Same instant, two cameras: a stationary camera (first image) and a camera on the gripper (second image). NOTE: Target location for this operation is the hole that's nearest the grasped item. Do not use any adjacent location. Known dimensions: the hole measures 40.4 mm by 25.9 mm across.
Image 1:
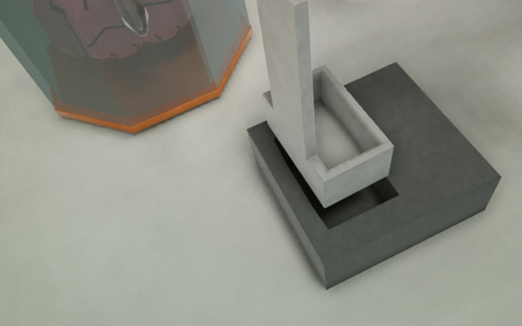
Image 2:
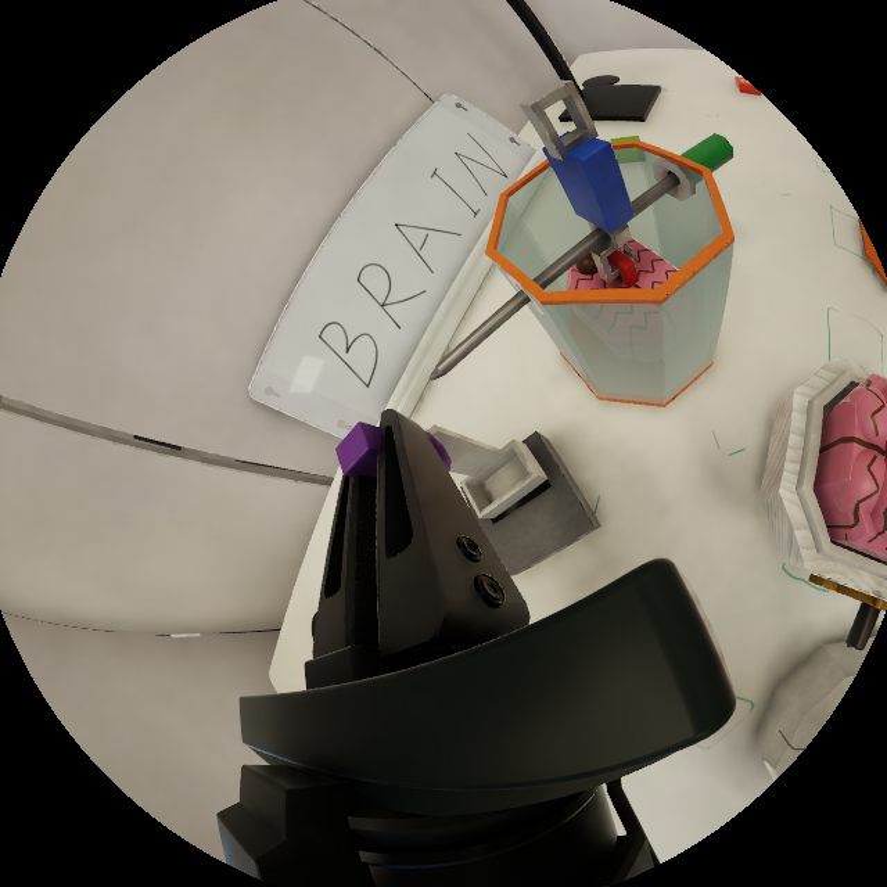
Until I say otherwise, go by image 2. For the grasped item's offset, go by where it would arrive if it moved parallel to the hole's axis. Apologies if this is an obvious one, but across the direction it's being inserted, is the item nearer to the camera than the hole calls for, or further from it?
nearer
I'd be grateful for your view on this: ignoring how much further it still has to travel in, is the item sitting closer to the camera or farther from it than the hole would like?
closer
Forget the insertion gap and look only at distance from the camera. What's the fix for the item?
Move it away from the camera.
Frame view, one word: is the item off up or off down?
up
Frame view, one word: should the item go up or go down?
down
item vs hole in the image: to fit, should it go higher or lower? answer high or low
low
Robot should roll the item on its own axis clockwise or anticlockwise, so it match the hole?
clockwise
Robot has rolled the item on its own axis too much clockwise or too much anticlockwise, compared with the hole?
anticlockwise
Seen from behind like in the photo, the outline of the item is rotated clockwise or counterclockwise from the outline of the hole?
counterclockwise
